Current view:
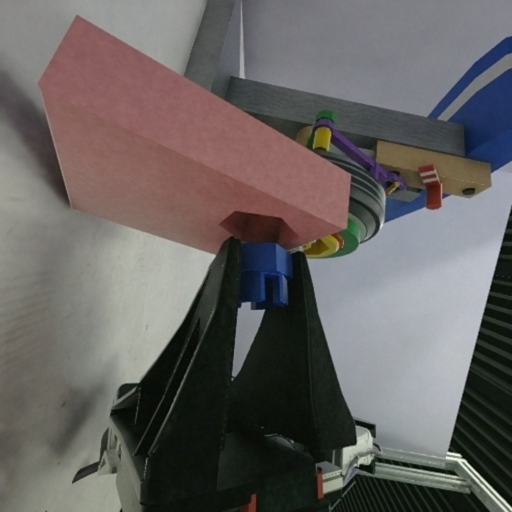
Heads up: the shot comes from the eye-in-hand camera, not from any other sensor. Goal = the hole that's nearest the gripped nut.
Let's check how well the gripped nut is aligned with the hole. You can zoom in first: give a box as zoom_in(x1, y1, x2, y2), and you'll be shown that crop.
zoom_in(200, 200, 340, 340)
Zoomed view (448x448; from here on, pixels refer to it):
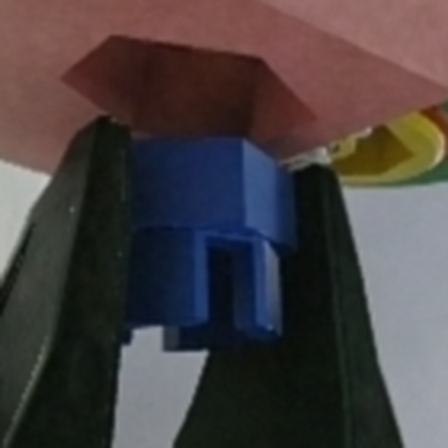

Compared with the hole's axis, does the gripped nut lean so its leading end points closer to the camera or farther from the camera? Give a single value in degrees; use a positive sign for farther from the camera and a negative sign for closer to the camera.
2

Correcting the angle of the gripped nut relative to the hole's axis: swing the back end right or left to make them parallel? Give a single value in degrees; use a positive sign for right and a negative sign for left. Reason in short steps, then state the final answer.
Leading end at [180, 174]
20 mm back along its center line: [181, 309]
If it were straight, that would be at [155, 307]
The difference has a component of 26.1 px right
At about 7.15 px/mm, that's 26.1 / 7.15 = 3.7 mm
Its back end leans asin(3.7 / 20) = 11° that way, so its leading end points left
Answer: -11

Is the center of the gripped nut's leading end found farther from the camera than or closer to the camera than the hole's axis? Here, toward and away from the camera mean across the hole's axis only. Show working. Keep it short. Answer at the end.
Leading end at [180, 174], hole at [187, 98]
Gap along the axis ≈ 6.3 mm
Pushed straight in, it lands at [187, 135]
Its miss has a component of 36.1 px farther from the camera
Scale that way ≈ 2.66 px/mm
Offset = 36.1 / 2.66 = 13.6 mm
Answer: Farther

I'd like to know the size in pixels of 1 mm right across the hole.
7.4

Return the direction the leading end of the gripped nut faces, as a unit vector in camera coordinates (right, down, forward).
[-0.01, -0.94, 0.33]
